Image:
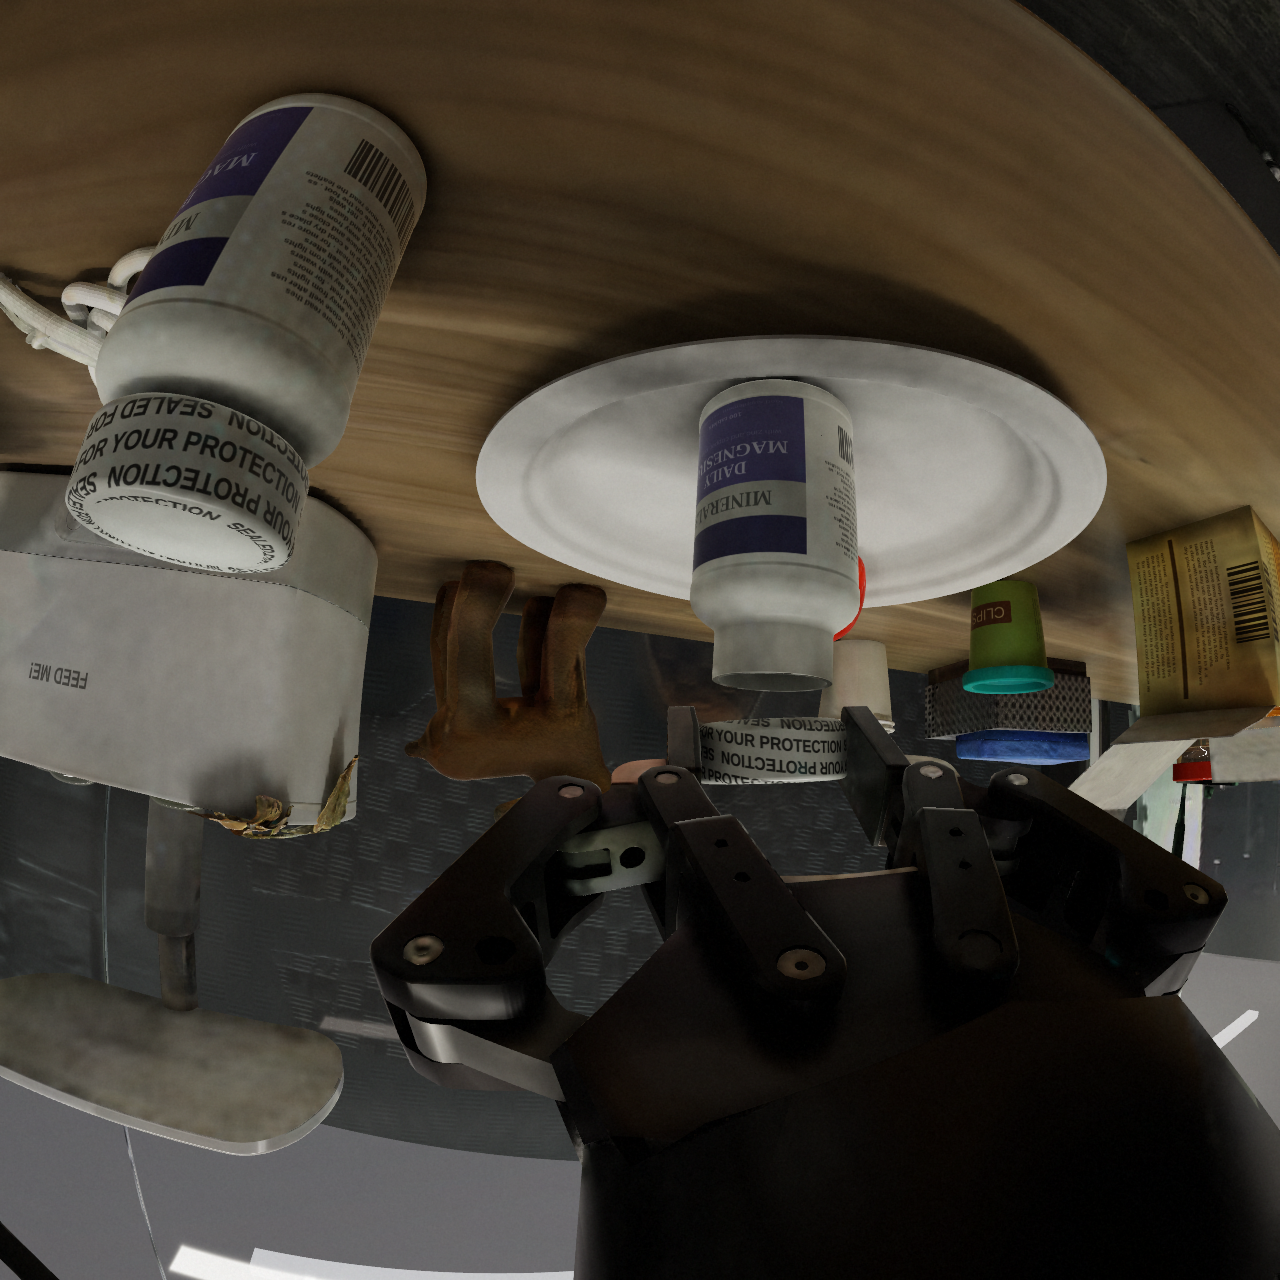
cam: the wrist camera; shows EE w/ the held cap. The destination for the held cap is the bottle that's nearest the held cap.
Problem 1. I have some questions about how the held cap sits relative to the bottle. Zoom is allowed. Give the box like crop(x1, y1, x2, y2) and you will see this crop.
crop(660, 620, 880, 840)
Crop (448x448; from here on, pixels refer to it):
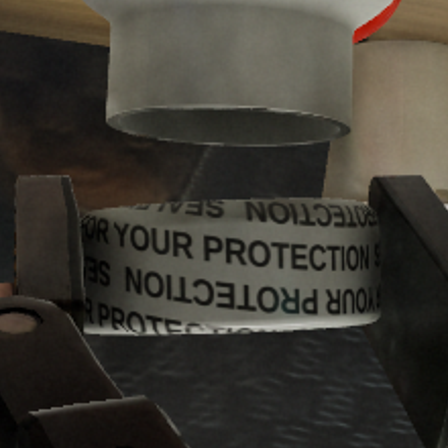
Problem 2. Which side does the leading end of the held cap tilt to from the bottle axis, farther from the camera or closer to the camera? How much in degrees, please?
closer, 2°
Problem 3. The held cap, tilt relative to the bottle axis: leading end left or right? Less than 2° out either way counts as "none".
left
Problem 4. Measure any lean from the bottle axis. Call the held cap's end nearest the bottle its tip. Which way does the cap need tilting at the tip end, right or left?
Right
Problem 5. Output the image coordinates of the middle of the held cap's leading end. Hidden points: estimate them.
(224, 209)
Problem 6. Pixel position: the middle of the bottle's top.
(228, 128)
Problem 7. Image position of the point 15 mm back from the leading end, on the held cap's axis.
(227, 326)
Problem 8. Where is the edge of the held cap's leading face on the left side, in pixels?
(73, 214)
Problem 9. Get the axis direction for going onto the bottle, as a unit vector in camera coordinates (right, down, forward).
[0.08, -0.97, 0.21]
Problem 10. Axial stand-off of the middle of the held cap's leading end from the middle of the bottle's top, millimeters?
10.6 mm
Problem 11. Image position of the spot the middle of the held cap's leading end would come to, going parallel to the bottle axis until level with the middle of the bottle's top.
(228, 128)
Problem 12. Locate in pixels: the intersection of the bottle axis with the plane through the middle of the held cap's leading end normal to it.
(224, 209)
